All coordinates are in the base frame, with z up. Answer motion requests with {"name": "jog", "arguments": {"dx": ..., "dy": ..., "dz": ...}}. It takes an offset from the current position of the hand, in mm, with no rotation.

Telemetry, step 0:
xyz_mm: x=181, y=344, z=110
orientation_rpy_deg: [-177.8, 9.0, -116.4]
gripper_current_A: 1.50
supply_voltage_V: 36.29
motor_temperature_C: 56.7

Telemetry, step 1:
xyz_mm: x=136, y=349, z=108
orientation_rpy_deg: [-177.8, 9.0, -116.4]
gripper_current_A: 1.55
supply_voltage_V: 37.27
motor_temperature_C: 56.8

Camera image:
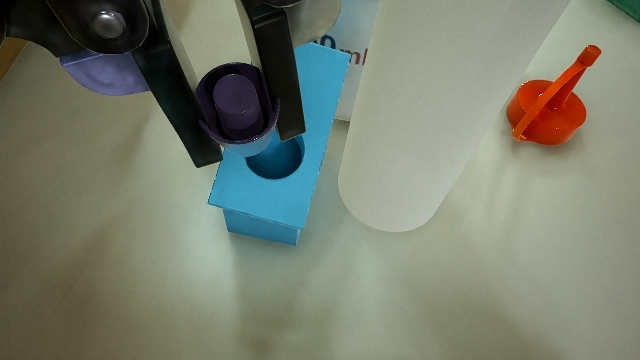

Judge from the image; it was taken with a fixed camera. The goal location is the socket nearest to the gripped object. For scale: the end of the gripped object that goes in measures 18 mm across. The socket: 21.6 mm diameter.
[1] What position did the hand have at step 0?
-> x=181, y=344, z=110
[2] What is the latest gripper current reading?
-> 1.55 A
